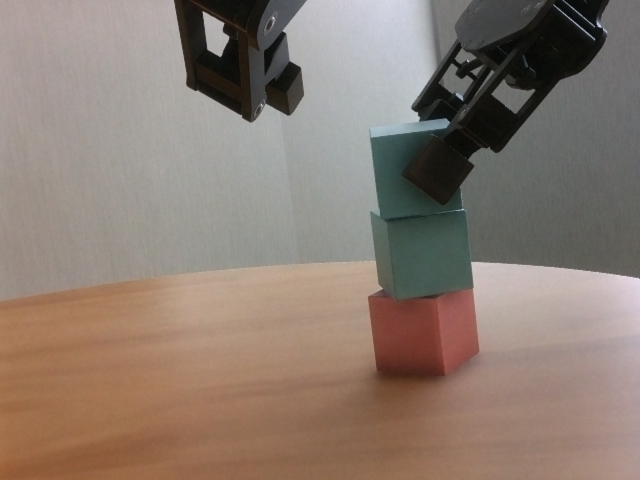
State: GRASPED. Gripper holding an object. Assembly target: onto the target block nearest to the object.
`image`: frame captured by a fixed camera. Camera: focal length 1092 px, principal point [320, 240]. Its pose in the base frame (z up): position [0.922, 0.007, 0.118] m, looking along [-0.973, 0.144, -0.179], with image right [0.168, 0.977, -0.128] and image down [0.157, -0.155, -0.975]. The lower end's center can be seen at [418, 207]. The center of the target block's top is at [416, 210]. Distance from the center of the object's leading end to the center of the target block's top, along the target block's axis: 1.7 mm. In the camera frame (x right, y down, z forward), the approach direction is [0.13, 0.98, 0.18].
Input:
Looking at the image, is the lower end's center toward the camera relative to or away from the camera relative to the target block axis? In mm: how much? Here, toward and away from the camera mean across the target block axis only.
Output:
Can't tell exactly from this view: probably between 8.0 mm toward and 2.0 mm away. A closer look or another angle would help.
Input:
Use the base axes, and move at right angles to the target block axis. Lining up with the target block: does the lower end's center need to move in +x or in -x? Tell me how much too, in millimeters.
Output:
-x, 4.3 mm
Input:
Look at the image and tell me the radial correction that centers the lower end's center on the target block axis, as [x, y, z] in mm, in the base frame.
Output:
[-4.3, -0.1, 0.0]
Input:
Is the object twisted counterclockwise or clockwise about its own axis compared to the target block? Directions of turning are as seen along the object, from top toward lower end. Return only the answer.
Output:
clockwise
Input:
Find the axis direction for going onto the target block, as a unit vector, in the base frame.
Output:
[0.00, 0.00, -1.00]
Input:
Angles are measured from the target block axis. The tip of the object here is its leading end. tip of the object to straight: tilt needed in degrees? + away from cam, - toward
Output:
-2°
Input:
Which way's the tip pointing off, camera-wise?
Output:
Away from the camera.
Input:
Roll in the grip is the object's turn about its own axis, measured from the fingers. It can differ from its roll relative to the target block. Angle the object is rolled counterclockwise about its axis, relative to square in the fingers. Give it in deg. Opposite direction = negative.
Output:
-10
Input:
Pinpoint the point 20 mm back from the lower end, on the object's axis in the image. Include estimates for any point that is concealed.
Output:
[413, 154]
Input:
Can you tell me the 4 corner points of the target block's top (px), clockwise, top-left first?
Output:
[368, 210], [443, 199], [466, 209], [386, 221]
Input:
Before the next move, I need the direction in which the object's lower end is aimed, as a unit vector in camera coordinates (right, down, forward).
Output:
[0.13, 0.97, 0.21]
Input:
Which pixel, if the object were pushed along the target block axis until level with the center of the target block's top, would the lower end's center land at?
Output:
[419, 211]
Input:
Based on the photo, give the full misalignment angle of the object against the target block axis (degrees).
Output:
2°
